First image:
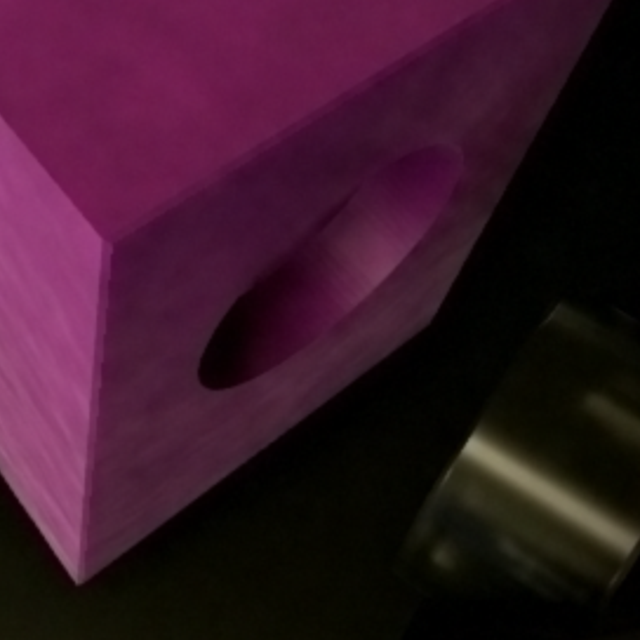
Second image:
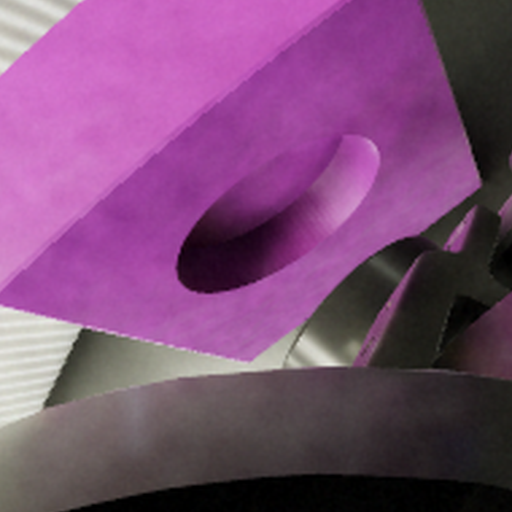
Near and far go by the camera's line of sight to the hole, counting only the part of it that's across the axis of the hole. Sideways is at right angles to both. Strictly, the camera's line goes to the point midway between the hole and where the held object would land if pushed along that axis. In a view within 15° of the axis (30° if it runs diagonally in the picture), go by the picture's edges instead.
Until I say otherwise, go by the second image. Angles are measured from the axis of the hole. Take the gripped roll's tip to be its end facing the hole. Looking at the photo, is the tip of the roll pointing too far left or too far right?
It's pointing too far left.

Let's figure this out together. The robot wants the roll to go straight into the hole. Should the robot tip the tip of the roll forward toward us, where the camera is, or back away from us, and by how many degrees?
Forward toward us, 7 degrees.

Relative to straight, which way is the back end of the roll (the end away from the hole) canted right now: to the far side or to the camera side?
Camera side
